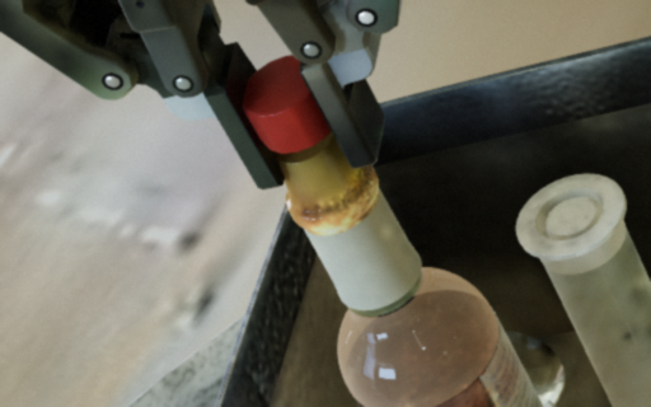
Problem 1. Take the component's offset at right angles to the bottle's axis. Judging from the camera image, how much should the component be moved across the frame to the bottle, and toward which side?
1.7 mm toward the left

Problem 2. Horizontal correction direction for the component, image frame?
left

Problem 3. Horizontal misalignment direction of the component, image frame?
right

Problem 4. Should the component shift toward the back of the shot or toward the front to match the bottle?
Toward the back
